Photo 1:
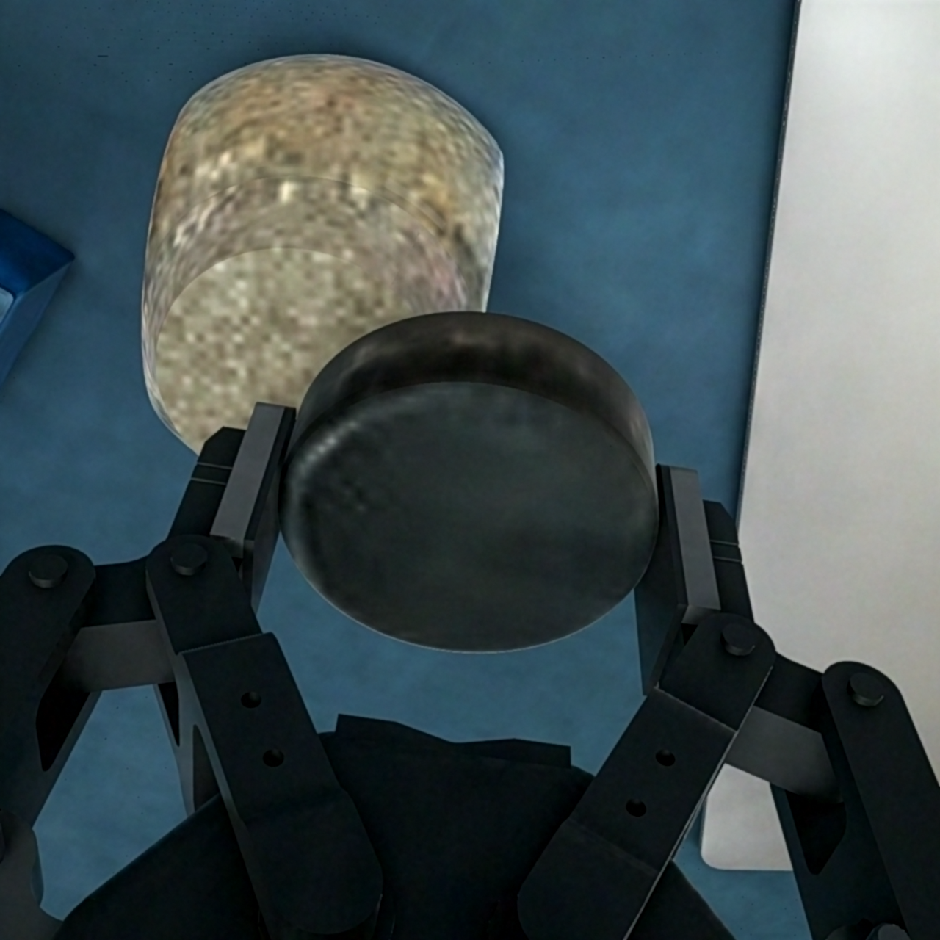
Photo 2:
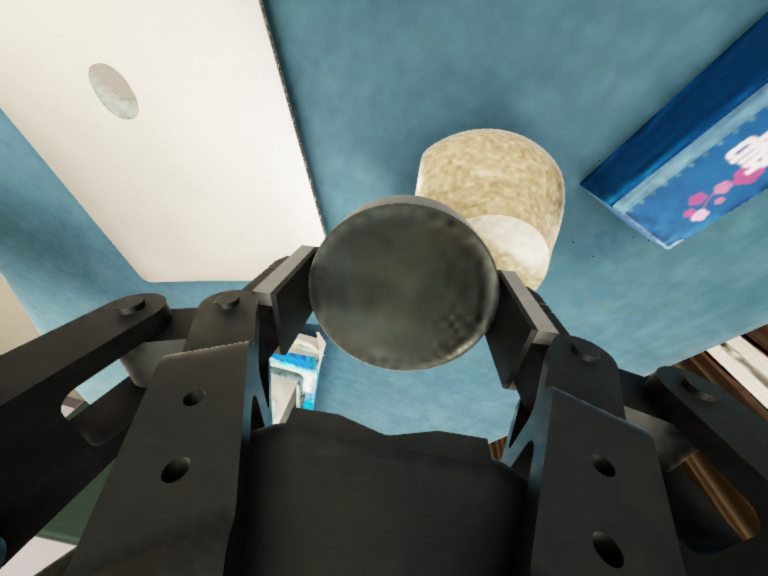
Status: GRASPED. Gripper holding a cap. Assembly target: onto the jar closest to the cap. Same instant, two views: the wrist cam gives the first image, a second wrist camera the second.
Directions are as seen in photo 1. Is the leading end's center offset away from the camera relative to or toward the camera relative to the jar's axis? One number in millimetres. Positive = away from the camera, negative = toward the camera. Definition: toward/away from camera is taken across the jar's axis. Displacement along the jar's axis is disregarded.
+0.8
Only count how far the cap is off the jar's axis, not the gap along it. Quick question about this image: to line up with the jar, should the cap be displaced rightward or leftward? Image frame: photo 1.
It should be displaced leftward.
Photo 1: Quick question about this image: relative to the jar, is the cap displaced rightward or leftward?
It's displaced rightward.
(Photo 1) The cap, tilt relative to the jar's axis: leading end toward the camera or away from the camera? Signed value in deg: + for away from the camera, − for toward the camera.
-10
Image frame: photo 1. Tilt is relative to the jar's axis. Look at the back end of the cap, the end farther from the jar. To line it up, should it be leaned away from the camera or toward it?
Toward it
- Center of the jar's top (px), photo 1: (296, 381)
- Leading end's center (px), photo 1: (472, 460)
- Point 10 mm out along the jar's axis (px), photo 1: (288, 406)
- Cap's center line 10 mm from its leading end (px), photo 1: (469, 497)
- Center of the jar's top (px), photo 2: (481, 272)
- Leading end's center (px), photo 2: (402, 279)
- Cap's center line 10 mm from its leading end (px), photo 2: (401, 290)
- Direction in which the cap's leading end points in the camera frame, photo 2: [0.11, -0.47, 0.88]
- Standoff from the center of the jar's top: 16.5 mm
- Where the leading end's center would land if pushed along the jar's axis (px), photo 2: (405, 258)
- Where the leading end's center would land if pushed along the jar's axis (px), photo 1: (473, 417)
